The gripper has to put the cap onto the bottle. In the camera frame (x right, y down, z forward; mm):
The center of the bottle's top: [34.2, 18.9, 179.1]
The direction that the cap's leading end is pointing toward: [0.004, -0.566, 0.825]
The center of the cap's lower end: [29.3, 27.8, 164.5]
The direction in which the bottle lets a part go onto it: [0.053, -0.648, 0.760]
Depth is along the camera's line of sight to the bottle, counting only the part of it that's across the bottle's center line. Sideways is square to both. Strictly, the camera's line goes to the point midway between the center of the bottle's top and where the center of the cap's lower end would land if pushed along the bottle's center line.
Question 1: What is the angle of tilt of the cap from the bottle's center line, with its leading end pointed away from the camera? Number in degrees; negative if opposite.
+5
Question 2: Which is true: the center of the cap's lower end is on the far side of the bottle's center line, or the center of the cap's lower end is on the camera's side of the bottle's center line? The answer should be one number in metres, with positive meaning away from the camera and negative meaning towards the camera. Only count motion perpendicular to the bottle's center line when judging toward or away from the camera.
-0.003
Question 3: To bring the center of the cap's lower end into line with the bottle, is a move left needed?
No
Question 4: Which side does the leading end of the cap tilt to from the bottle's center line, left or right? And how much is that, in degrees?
4° left
